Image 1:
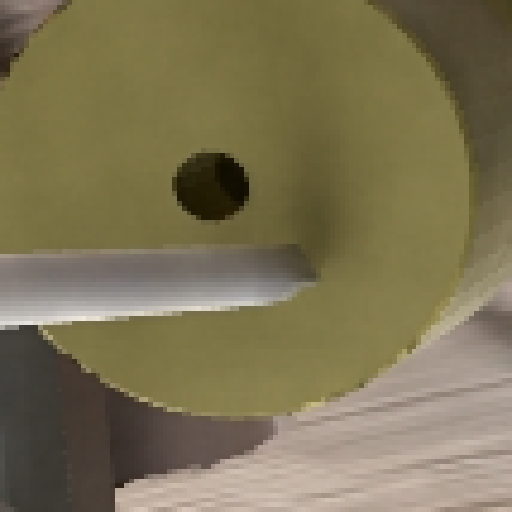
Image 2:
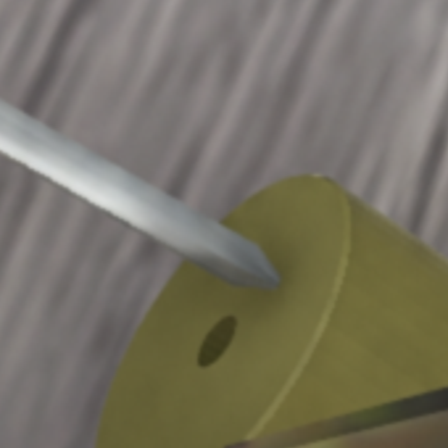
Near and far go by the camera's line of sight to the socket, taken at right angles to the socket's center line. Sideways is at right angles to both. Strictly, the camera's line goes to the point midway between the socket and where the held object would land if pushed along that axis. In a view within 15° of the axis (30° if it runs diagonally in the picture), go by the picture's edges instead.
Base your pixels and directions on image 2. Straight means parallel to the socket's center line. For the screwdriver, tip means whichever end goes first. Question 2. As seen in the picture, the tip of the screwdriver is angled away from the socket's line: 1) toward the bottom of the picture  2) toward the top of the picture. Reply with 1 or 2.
2
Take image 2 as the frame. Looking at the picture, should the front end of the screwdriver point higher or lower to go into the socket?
lower
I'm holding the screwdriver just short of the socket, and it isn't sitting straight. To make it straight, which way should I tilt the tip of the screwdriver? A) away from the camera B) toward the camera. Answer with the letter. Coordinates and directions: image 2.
A
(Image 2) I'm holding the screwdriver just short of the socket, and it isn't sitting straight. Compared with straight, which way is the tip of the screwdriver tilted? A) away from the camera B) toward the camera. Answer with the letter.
B
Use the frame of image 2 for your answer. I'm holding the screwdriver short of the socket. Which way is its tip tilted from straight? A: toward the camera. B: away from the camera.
A
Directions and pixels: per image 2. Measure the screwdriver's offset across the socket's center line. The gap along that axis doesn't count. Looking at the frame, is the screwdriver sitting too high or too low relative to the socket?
Too high
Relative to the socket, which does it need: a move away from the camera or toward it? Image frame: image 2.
away
